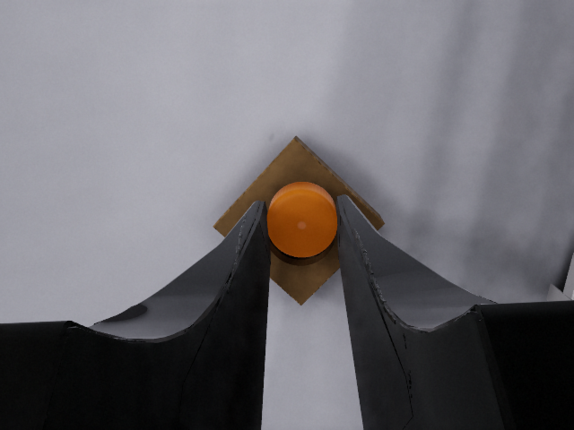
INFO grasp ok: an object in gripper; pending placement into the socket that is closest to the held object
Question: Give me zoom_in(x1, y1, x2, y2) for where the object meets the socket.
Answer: zoom_in(220, 110, 410, 300)
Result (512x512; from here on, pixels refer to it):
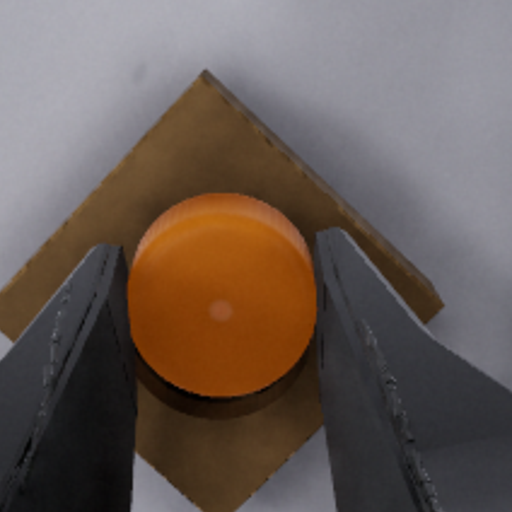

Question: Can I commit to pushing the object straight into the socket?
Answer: Not yet. Tilt the object's rear end 4 deg up in the image, pivoting on its leading end. Move the object 1 mm left and 7 mm down in the image. Then guide it straight in.

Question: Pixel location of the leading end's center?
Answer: [222, 281]

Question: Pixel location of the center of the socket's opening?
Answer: [217, 327]

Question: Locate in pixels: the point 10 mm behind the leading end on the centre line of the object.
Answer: [220, 307]

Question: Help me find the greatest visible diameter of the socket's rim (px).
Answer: 192 px

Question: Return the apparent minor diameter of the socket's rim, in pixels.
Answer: 185 px

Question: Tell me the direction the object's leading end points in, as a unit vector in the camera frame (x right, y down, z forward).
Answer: [0.05, -0.28, 0.96]

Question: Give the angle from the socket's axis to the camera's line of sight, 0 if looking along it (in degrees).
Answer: 14 deg

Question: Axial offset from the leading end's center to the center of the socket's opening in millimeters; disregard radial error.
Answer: Unclear when looking along the axis: about 0 to 15 mm. A look from the side would help.

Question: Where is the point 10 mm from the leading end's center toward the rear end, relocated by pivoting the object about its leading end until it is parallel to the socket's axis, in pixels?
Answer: [220, 301]

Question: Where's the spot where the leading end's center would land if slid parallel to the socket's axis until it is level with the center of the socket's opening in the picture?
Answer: [223, 273]

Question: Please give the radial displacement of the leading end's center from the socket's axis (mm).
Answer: 7 mm
